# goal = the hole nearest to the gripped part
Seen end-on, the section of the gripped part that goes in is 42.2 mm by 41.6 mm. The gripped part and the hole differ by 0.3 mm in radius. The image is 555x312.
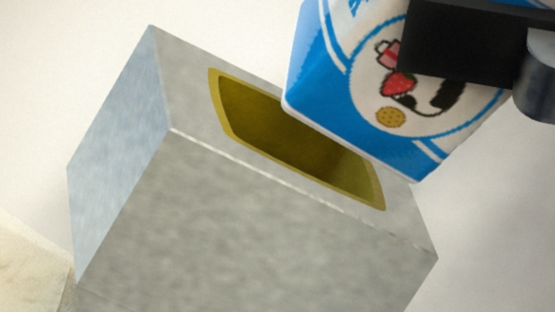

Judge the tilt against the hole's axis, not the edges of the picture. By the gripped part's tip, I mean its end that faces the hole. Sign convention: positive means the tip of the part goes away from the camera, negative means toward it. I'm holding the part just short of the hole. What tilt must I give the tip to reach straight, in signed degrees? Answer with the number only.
-21
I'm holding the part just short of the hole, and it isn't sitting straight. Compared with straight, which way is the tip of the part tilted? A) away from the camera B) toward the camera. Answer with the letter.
A
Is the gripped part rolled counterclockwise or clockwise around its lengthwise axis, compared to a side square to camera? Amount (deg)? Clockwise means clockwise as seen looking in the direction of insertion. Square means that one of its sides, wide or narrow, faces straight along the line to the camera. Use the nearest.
counterclockwise, 23°
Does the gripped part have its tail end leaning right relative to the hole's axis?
yes
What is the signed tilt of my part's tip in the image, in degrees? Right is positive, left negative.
-10°
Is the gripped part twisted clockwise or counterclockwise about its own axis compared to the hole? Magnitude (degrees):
clockwise, 2°
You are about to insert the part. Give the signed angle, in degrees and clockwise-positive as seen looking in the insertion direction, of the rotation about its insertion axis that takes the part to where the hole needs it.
-2°
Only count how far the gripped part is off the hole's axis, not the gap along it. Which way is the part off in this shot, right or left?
It's off to the right.
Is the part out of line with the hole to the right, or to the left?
right
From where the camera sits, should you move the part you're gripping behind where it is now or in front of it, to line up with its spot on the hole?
Behind
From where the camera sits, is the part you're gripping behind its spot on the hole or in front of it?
In front
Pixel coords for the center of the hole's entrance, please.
(295, 137)
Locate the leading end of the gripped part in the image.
(354, 97)
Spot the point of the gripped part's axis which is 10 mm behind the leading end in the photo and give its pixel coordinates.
(379, 72)
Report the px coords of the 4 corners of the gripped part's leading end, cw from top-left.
(295, 5), (427, 83), (416, 191), (276, 112)
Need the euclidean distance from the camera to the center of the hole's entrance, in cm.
55.9 cm
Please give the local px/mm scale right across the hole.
4.0
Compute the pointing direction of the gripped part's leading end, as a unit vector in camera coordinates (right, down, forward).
[-0.53, 0.55, 0.65]
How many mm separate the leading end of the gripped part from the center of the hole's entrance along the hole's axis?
23 mm
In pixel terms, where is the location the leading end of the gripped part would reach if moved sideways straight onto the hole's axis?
(342, 62)
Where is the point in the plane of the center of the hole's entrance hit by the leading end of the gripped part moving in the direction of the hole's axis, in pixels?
(306, 175)
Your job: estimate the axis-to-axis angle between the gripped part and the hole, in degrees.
23°
